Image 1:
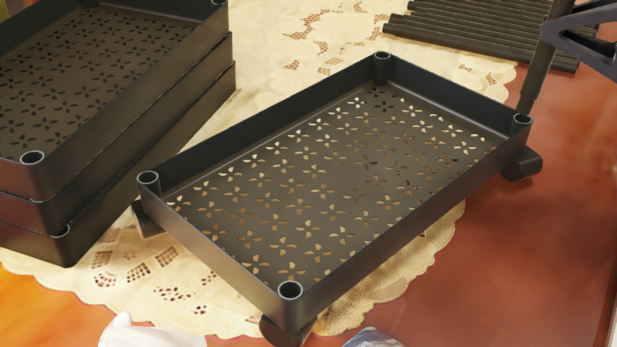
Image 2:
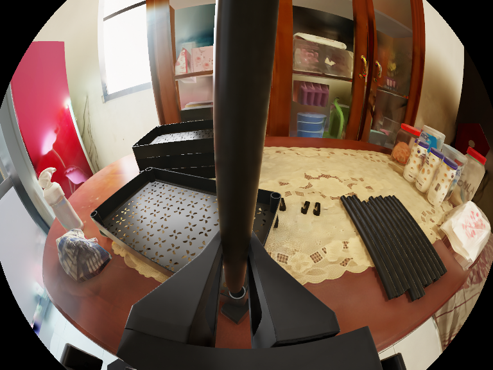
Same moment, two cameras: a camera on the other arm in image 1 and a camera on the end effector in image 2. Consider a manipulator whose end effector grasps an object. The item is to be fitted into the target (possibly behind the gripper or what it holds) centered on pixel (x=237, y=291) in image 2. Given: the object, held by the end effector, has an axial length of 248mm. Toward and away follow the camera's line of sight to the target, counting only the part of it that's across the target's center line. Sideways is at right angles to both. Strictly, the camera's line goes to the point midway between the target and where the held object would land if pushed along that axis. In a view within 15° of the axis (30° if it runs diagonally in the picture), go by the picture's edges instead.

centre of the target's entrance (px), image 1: (522, 118)
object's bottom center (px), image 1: (522, 111)
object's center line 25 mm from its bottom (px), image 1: (531, 87)
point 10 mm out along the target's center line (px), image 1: (525, 109)
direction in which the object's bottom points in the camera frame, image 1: [-0.12, 0.79, 0.60]
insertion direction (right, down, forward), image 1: [0.00, 0.78, 0.62]
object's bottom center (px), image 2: (234, 287)
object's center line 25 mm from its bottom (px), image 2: (234, 279)
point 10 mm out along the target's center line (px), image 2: (236, 287)
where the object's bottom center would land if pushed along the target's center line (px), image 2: (235, 290)
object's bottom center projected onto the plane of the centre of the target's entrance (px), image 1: (520, 119)
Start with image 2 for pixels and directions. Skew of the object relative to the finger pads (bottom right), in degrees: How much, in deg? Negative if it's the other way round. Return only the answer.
0
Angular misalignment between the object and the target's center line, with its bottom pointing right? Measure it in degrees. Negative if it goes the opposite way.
-3
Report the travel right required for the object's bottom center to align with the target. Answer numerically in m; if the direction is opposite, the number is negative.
0.0017
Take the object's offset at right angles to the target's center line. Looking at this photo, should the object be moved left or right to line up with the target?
It should be moved right.
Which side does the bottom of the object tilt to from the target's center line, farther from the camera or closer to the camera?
farther
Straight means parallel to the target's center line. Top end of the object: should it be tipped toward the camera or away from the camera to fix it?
away
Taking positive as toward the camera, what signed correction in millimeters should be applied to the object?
+1.9 mm
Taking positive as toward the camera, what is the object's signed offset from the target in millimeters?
-1.9 mm
